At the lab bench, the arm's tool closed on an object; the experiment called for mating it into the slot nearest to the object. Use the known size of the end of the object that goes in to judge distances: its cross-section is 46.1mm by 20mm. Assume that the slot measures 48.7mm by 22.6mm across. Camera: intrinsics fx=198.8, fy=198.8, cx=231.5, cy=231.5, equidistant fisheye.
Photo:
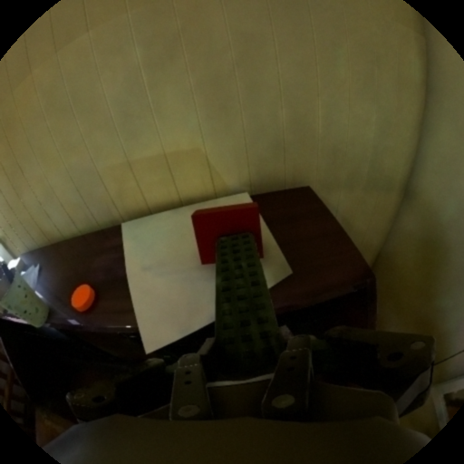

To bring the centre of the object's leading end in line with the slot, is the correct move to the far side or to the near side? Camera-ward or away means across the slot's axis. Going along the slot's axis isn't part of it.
Far side
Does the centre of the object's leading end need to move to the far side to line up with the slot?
Yes
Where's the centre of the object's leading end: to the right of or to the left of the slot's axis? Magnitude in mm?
1.6 mm left
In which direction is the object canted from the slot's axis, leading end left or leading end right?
Left
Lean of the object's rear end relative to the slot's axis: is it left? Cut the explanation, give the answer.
No
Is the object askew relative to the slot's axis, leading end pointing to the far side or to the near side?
Near side
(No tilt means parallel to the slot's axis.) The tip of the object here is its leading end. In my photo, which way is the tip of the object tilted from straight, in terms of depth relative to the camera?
Toward the camera
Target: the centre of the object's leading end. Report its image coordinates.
[235, 240]
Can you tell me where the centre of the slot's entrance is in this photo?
[236, 241]
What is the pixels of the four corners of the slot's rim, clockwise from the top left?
[217, 235], [254, 231], [255, 246], [219, 251]
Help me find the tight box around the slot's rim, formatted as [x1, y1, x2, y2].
[217, 231, 255, 251]
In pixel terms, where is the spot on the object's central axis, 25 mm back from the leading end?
[236, 251]
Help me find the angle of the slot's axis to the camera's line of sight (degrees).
22
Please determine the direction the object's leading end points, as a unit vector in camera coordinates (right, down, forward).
[-0.05, -0.50, 0.86]
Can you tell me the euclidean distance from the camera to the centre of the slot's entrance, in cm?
26.3 cm
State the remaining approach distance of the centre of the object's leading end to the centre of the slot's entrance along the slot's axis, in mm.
Hard to tell from this far: about 0 to 26 mm. A closer look would settle it.
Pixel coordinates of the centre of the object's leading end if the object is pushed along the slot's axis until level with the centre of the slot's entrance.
[235, 236]
